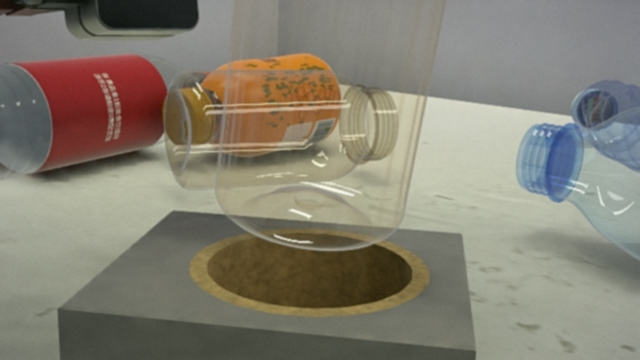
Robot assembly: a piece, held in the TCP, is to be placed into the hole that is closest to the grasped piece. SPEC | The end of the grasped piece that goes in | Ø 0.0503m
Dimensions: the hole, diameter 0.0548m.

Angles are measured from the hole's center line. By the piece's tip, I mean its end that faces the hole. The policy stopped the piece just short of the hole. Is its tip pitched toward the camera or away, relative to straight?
Its tip is pitched away from the camera.
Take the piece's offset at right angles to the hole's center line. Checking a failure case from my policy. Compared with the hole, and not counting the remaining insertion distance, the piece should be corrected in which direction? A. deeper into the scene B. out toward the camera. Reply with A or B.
B
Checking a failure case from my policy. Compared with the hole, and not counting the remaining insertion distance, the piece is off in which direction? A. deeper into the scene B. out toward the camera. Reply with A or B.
A
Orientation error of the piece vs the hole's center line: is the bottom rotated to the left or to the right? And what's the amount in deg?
6° left
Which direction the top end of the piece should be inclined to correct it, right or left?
It should be inclined to the left.
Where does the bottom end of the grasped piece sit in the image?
(307, 217)
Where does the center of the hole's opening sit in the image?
(310, 265)
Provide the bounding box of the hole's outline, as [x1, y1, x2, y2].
[207, 233, 412, 308]
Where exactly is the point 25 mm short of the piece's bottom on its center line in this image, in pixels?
(320, 129)
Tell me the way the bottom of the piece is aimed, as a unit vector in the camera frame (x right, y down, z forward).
[-0.14, 0.93, 0.35]
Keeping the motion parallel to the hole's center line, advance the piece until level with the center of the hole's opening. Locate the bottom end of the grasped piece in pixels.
(305, 263)
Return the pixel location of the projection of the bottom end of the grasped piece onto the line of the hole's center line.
(311, 220)
